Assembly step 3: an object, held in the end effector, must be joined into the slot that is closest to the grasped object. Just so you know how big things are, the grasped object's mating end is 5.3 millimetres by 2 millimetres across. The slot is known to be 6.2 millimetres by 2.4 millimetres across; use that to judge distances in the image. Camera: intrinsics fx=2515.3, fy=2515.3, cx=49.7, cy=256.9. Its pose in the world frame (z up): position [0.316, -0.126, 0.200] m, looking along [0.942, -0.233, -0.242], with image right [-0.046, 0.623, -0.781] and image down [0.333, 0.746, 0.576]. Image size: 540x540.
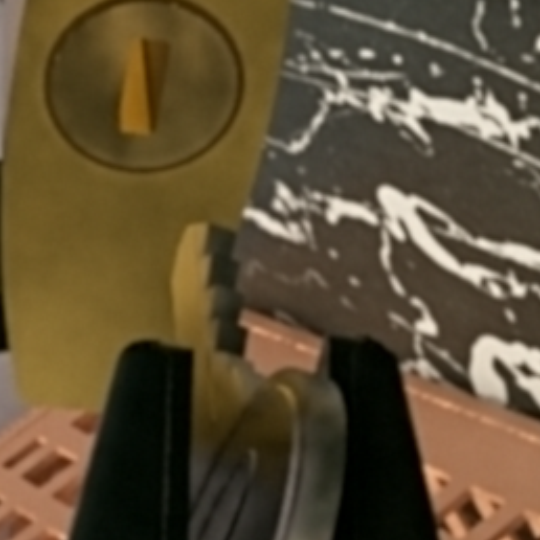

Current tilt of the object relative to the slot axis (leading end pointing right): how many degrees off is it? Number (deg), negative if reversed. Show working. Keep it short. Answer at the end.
Leading end at (197, 242)
20 mm back along its center line: (217, 428)
If it were straight, that would be at (222, 444)
The difference has a component of 3.2 px left
At about 20.33 px/mm, that's 3.2 / 20.33 = 0.2 mm
Its tail end leans asin(0.2 / 20) = 1° that way, so its leading end points right
Answer: 1

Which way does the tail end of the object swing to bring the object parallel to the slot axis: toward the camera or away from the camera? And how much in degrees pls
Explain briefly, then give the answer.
If it were straight, the object would be seen about 30° from end-on
It's seen about 27° from end-on
Its tail end leans 30 - 27 = 3° toward the camera, so its leading end points away from the camera
Answer: away, 3°

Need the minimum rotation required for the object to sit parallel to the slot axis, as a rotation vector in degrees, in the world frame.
[-1, 1, -2]

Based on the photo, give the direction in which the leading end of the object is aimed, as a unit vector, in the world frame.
[0.68, -0.55, -0.48]

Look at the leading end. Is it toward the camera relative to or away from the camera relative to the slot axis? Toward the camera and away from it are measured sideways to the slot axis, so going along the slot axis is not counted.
away

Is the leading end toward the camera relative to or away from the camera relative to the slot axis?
away

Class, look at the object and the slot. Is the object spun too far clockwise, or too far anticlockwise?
clockwise

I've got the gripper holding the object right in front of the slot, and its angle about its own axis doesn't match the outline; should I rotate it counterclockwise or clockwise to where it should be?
Rotate it 11° counterclockwise.

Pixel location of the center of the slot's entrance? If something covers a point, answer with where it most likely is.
(144, 86)

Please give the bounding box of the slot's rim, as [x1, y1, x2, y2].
[116, 36, 172, 135]

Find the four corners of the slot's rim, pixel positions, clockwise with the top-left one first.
(132, 36), (172, 40), (156, 135), (116, 131)

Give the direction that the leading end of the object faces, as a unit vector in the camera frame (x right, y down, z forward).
[0.00, -0.46, 0.89]

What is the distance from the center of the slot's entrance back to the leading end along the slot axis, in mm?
10.4 mm

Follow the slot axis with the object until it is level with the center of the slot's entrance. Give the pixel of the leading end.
(185, 155)
